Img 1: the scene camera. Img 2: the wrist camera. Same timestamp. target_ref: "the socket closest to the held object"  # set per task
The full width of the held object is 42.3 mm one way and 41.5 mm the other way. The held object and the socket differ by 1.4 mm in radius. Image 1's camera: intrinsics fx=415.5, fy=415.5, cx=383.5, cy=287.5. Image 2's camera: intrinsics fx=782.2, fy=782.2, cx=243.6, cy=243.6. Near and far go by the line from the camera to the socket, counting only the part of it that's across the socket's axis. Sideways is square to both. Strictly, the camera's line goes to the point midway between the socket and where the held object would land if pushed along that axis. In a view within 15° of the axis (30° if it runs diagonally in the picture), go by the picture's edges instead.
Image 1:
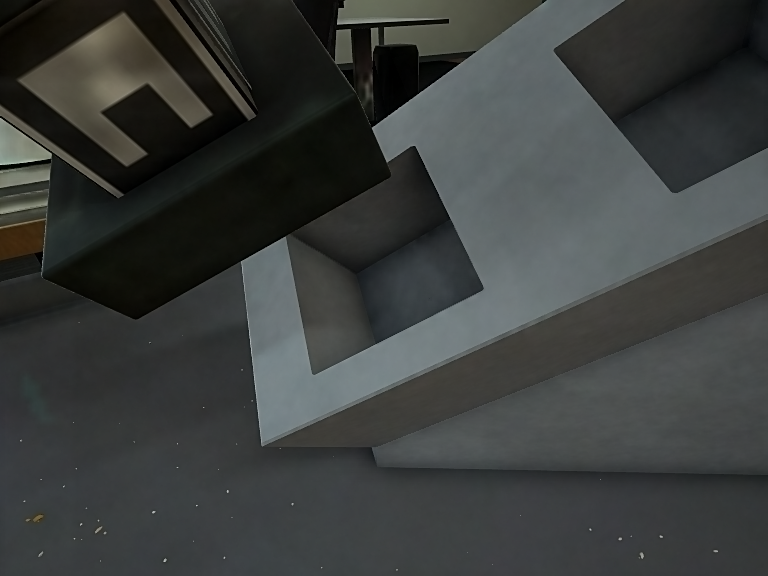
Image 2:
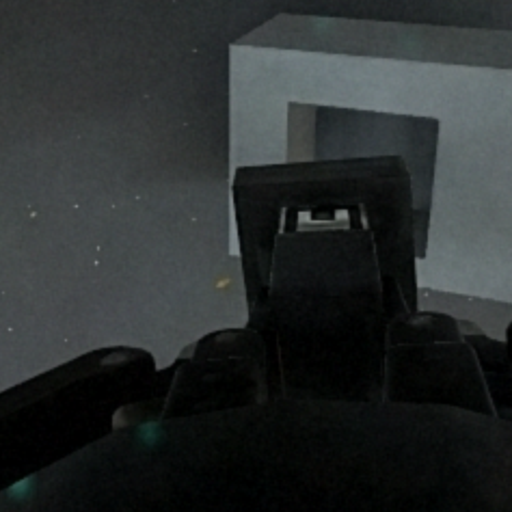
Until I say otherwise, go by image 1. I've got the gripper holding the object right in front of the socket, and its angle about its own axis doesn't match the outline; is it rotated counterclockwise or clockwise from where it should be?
It's rotated 7.6° counterclockwise from where it should be.

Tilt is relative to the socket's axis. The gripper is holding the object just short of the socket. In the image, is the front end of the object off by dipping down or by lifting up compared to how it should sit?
down

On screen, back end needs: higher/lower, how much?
Lower, 12.4°

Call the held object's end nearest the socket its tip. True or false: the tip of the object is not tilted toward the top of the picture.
True

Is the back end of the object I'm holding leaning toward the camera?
Yes.

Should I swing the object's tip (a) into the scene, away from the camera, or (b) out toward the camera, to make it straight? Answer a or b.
b

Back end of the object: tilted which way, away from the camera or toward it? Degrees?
Toward the camera, 6.0°
